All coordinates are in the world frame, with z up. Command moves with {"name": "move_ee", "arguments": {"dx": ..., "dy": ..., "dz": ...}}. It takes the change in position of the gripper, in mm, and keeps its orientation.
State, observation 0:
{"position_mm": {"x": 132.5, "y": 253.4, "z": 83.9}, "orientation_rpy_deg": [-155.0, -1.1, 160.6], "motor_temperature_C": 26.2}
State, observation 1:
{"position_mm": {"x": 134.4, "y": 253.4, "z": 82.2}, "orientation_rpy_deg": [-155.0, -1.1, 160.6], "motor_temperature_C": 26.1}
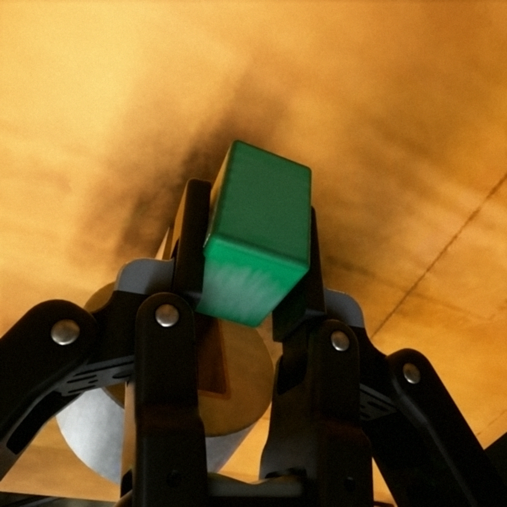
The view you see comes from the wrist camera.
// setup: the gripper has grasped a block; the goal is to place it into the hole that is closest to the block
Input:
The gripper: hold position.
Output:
{"name": "move_ee", "arguments": {"dx": 0.0, "dy": 0.0, "dz": 0.0}}
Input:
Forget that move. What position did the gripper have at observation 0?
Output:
{"x": 132.5, "y": 253.4, "z": 83.9}
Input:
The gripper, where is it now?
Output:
{"x": 134.4, "y": 253.4, "z": 82.2}
